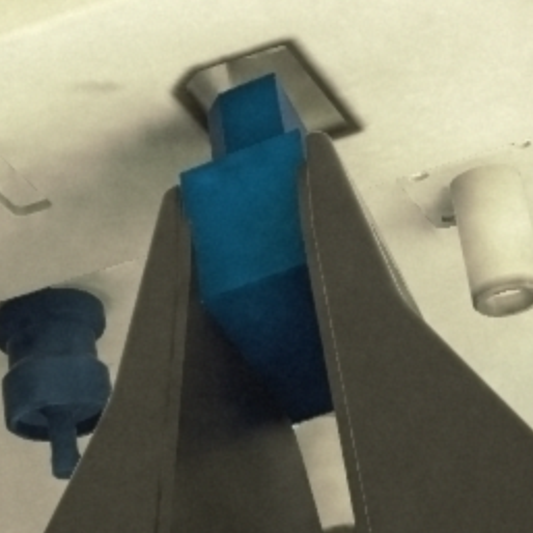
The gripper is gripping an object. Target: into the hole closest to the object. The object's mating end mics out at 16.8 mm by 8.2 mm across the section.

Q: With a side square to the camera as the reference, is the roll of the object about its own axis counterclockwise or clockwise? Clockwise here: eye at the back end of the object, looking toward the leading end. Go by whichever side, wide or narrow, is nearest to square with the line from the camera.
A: counterclockwise

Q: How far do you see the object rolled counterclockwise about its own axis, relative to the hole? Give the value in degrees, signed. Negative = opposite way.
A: -1

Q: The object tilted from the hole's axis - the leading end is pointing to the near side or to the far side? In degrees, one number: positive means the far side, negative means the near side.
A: +15
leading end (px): [267, 139]
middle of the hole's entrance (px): [265, 105]
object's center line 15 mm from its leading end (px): [287, 253]
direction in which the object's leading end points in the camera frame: [-0.09, -0.67, 0.74]
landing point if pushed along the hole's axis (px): [262, 107]
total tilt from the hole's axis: 15 deg
